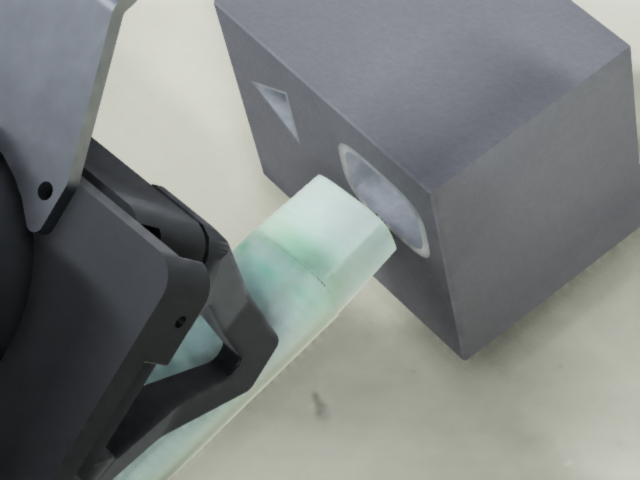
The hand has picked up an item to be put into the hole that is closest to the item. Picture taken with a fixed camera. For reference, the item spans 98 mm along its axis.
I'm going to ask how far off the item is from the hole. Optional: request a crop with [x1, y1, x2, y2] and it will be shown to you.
[60, 90, 450, 480]
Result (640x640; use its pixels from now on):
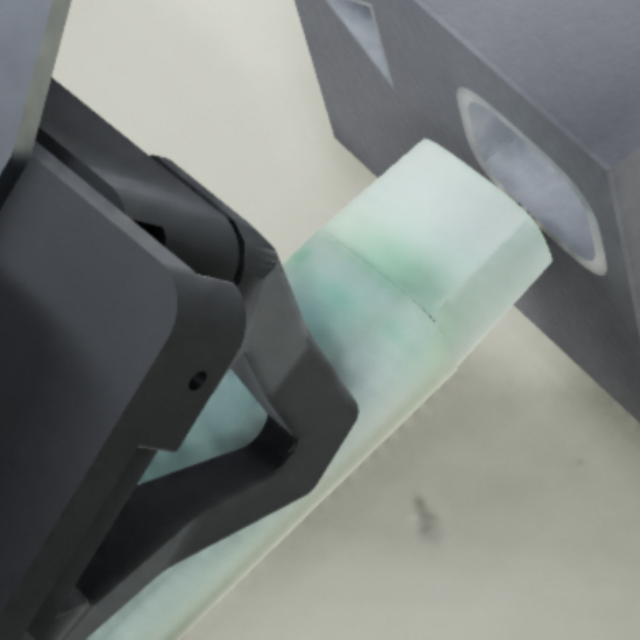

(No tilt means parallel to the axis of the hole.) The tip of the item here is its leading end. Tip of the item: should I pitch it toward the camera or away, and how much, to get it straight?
Away, 2°

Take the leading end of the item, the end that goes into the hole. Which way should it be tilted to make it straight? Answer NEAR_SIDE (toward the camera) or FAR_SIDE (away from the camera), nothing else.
FAR_SIDE

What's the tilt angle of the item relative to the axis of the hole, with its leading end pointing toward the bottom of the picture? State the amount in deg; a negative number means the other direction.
-8

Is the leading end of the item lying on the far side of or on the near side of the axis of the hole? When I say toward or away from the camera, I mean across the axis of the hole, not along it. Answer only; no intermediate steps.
near side

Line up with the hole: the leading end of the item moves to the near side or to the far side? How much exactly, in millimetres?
1.7 mm to the far side

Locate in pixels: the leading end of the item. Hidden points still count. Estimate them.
(487, 200)

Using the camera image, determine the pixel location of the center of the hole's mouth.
(531, 181)

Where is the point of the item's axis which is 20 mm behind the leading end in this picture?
(388, 298)

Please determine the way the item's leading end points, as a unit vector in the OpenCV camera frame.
[0.69, -0.68, 0.23]

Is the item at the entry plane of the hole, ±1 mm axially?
no

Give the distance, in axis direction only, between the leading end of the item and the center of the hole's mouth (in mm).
7.3

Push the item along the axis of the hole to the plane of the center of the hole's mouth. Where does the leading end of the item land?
(527, 170)

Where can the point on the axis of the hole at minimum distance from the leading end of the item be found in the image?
(491, 210)
